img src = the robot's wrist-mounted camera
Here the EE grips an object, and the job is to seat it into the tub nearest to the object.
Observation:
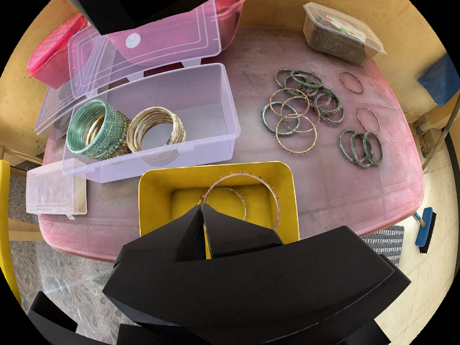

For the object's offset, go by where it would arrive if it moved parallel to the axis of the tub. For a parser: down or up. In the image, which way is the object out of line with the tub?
up

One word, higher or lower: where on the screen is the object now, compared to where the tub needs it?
higher

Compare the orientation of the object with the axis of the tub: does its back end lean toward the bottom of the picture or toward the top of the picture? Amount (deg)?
Can't tell exactly from this view: probably between 9.0° up and 23.0° down. A closer look or another angle would help.
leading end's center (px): (240, 212)
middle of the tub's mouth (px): (215, 218)
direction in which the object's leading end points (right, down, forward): [0.07, 0.14, 0.99]
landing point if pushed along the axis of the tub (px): (240, 212)
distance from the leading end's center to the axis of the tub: 19 mm
